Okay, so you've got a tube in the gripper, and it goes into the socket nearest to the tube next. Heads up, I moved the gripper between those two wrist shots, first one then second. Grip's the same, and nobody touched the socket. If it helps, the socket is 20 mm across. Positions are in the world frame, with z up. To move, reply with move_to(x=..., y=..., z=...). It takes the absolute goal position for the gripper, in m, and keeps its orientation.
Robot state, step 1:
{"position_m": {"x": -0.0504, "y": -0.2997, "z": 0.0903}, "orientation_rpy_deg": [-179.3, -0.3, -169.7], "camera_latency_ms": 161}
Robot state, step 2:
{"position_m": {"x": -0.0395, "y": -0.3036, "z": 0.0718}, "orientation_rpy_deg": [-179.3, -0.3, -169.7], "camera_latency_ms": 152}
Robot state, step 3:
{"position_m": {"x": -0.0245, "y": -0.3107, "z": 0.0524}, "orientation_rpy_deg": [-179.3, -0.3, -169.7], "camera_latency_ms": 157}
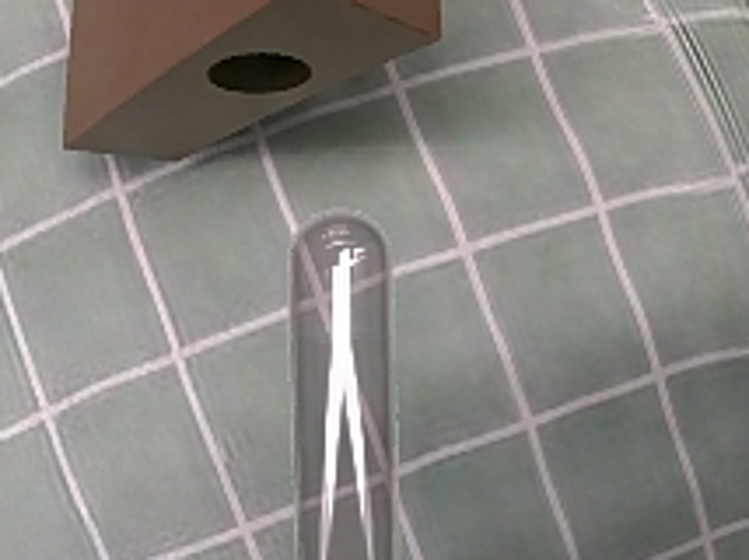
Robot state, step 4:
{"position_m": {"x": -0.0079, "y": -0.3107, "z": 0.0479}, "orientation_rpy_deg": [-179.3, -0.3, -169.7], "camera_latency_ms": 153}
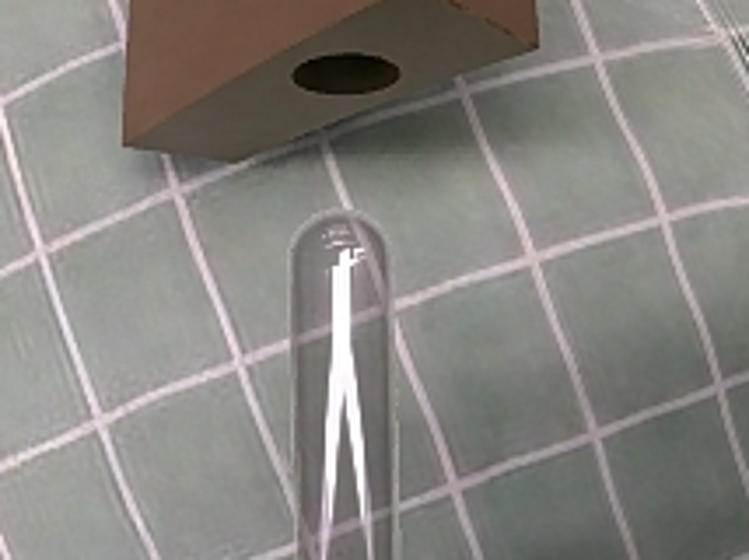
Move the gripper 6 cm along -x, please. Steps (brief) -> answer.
Now at {"x": -0.0079, "y": -0.3107, "z": 0.0479}
Move by {"x": -0.0600, "y": 0.0000, "z": 0.0000}
x: -0.0079 - 0.0600 = -0.0679
y: -0.3107 + 0.0000 = -0.3107
z: 0.0479 + 0.0000 = 0.0479
=> move_to(x=-0.0679, y=-0.3107, z=0.0479)
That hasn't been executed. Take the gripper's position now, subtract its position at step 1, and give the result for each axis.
{"x": 0.0425, "y": -0.0110, "z": -0.0424}
